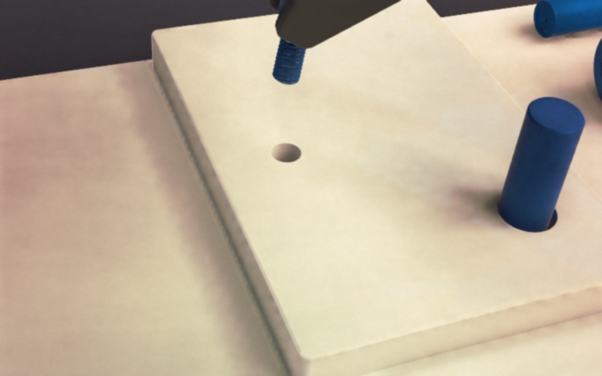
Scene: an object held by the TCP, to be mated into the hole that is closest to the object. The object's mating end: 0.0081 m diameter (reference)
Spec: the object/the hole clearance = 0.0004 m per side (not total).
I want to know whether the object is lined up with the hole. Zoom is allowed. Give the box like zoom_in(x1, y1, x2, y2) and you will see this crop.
zoom_in(190, 0, 360, 170)
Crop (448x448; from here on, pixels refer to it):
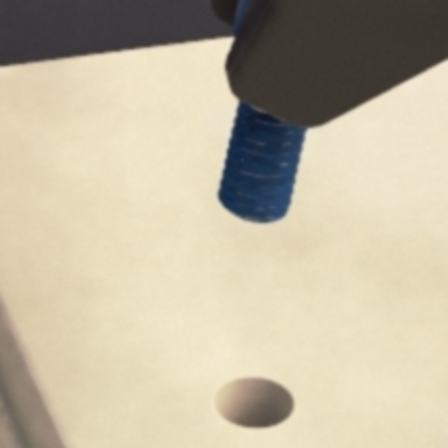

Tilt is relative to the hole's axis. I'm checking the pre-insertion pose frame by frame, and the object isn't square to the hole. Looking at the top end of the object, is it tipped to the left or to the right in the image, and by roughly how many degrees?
To the right, about 8°

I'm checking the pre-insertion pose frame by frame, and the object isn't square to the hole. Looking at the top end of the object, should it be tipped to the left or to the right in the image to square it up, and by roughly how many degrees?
To the left, about 8°

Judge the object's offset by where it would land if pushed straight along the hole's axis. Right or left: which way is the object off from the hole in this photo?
It's off to the left.

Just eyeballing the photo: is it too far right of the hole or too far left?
It's too far left.
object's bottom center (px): [252, 204]
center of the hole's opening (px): [253, 401]
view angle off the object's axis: 56°
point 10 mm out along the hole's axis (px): [258, 332]

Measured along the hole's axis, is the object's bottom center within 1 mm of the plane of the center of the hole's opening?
no
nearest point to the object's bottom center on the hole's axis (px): [269, 203]
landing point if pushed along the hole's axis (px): [238, 401]
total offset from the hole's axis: 2 mm
